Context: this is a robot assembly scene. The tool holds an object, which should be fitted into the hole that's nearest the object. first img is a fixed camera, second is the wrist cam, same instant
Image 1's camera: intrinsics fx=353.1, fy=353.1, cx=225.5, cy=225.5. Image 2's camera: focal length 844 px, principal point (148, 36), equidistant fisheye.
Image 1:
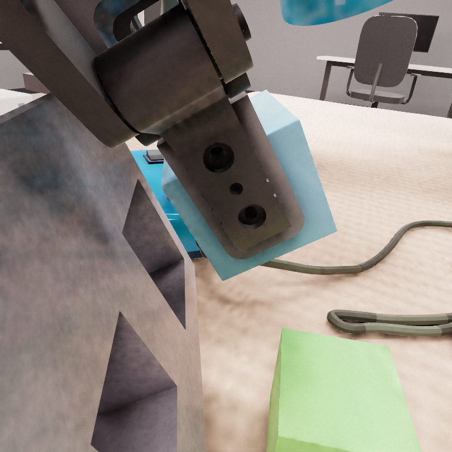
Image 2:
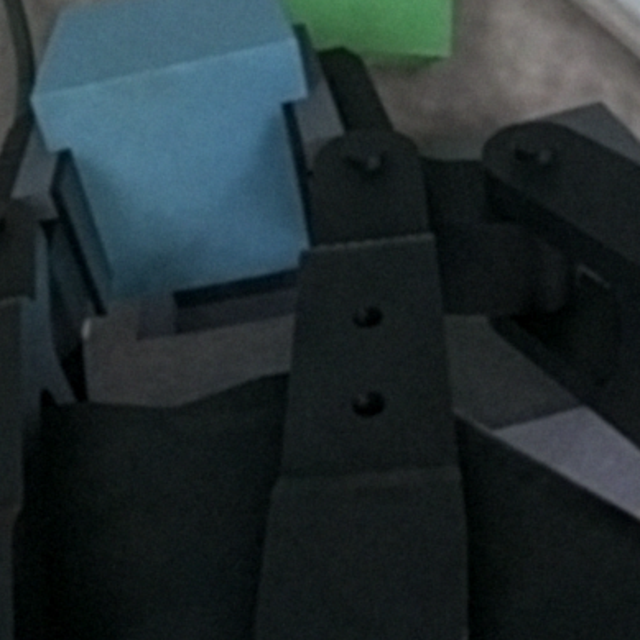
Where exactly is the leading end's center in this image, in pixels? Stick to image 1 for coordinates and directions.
(192, 207)
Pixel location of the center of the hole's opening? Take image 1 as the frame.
(160, 249)
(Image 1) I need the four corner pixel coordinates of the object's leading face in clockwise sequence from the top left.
(165, 140), (213, 220), (222, 282), (160, 186)
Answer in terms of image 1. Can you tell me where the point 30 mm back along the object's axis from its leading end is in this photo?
(283, 163)
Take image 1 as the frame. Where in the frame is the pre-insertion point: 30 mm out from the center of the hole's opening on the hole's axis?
(249, 212)
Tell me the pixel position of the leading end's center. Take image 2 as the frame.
(213, 218)
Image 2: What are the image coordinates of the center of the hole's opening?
(244, 261)
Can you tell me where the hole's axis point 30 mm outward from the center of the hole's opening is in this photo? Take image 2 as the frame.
(206, 114)
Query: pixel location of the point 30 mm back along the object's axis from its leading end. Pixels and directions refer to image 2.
(173, 55)
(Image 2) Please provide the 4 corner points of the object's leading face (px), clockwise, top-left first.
(115, 184), (304, 145), (337, 260), (103, 304)
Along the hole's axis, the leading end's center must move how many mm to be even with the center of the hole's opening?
14.7 mm
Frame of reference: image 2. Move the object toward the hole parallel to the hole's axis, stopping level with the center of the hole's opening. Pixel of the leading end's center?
(232, 289)
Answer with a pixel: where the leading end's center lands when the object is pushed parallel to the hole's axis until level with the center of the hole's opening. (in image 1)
(148, 225)
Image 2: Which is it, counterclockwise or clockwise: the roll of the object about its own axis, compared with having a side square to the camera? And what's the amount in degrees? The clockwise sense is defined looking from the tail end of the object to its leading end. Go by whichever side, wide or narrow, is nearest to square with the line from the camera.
clockwise, 4.9 degrees
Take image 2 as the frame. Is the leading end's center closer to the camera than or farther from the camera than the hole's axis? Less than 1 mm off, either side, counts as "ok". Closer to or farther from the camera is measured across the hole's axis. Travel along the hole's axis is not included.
closer
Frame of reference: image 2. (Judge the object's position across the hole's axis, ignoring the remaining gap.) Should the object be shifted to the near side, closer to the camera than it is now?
No
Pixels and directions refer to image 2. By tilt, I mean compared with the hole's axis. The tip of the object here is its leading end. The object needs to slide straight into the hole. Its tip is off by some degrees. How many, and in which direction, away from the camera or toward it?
4.0 degrees, away from the camera.
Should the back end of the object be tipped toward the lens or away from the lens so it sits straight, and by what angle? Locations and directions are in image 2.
Away from the lens, 4.0°
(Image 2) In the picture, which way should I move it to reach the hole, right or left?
right
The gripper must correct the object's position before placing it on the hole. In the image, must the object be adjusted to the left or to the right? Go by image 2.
To the right
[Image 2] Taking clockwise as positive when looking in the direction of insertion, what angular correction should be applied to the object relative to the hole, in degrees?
2.5°
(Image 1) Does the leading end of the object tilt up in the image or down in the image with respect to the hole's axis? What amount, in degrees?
down, 2.8 degrees
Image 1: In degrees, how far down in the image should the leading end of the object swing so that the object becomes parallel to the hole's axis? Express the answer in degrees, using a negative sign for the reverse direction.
-2.8
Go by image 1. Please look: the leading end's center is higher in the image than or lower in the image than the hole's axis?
higher
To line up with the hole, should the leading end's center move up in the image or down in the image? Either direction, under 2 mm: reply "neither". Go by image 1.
down
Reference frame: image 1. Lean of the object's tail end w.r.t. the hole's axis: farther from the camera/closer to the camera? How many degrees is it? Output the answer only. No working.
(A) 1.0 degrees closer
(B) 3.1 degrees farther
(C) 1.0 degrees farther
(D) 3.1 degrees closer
D
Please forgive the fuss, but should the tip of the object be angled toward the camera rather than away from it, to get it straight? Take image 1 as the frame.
Yes
